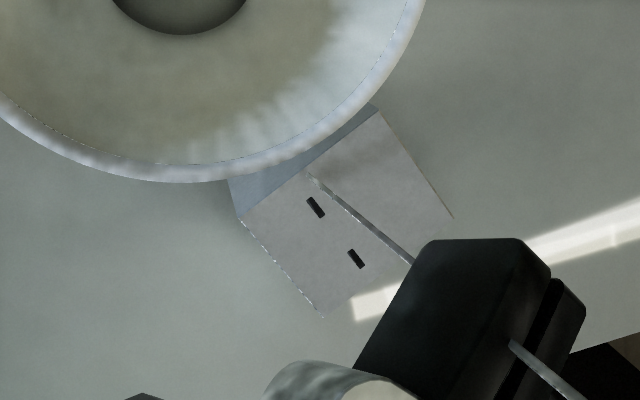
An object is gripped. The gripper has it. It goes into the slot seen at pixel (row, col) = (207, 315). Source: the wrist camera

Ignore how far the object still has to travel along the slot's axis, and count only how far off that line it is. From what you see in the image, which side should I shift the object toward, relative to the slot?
The right

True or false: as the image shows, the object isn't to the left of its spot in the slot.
False

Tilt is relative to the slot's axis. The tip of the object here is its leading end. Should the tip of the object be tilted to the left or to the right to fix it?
The tip should be tilted to the right.

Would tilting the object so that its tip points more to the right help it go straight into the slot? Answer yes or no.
yes

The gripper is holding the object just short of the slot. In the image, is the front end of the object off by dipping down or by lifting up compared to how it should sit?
down

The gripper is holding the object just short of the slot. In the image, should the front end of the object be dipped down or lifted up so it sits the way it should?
up

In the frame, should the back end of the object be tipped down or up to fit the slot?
down

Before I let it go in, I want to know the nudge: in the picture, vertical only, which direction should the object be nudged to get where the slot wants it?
Down

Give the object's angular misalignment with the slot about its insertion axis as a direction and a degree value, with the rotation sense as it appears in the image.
anticlockwise 10 deg
